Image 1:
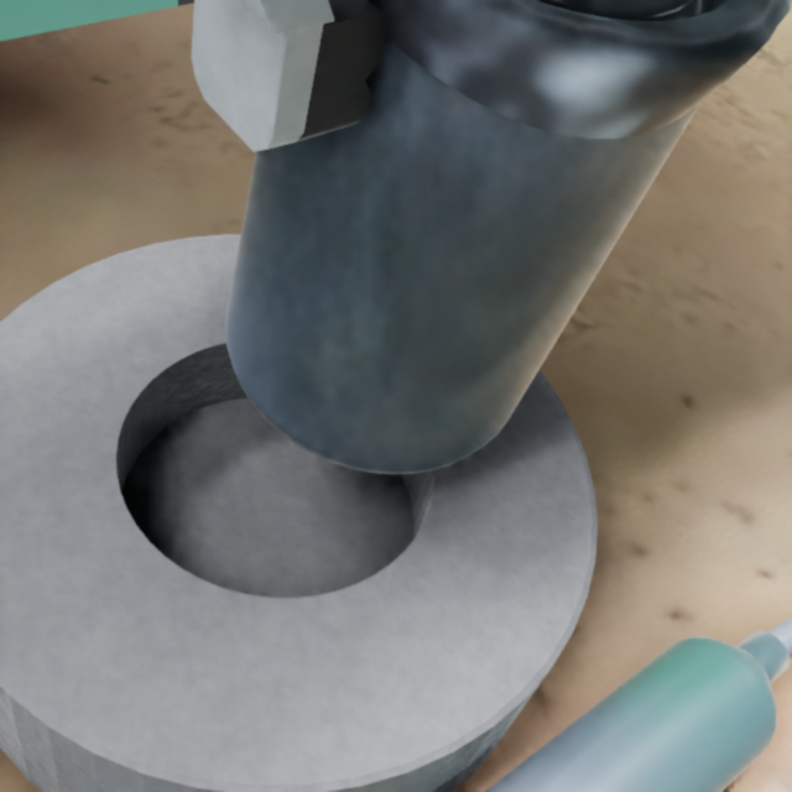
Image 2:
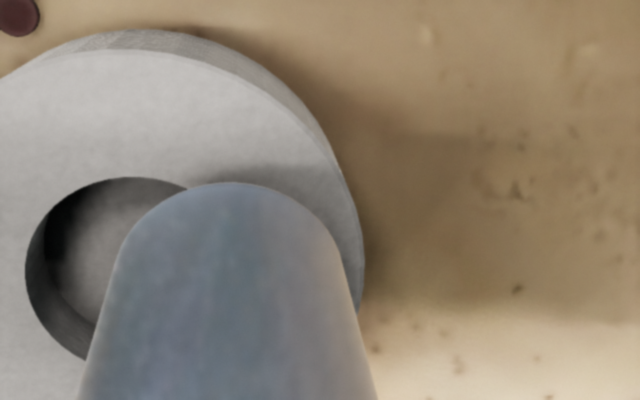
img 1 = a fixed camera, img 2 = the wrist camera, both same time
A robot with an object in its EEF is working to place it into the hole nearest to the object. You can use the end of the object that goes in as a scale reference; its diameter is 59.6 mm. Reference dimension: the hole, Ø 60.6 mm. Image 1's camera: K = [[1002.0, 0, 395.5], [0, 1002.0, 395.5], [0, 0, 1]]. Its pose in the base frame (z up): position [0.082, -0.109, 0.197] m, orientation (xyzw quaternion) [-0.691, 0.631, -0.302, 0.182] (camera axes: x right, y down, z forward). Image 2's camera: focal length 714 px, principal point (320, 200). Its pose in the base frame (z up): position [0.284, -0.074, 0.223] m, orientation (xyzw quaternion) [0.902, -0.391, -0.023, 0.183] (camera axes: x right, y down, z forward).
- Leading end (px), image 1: (373, 352)

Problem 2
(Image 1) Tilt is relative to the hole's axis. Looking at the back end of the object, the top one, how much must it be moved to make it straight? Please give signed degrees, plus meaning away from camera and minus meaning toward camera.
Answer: +3°

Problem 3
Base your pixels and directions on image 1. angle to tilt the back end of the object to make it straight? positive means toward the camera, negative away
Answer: -3°
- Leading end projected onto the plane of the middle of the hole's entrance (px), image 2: (231, 263)
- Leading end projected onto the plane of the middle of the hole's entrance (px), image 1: (364, 385)
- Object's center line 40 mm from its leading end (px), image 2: (229, 378)
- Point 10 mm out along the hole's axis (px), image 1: (285, 423)
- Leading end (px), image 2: (230, 279)
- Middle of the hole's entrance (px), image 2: (138, 280)
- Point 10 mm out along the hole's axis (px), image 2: (133, 297)

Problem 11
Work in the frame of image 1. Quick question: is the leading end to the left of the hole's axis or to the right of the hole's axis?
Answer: Right

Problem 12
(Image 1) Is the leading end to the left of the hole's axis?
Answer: No

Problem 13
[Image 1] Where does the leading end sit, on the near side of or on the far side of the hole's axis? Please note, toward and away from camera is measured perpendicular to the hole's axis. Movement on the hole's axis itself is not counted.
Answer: Far side

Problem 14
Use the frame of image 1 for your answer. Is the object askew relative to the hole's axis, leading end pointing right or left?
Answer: Left

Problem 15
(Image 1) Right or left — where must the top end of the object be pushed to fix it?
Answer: It must be pushed to the left.
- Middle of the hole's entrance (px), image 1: (280, 455)

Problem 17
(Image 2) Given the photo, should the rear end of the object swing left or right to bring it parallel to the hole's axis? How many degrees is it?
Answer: Left, 1 deg

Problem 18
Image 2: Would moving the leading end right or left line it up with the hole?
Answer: Left

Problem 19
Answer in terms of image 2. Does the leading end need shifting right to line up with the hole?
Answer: No
